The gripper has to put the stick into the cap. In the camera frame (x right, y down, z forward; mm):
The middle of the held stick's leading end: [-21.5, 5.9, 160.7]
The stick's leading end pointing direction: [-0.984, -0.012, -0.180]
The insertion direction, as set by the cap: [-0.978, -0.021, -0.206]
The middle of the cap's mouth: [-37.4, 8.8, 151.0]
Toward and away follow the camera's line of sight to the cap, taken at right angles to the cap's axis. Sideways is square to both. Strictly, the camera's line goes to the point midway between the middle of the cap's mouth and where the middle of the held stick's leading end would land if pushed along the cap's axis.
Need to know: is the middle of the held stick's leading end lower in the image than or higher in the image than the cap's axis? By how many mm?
higher, 3.5 mm
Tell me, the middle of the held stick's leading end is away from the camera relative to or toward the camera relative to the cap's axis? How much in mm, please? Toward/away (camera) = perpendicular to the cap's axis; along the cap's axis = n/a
away, 6.0 mm
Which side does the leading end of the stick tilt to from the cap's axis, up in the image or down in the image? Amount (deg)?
0°
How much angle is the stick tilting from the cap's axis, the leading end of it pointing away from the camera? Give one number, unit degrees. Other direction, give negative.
2
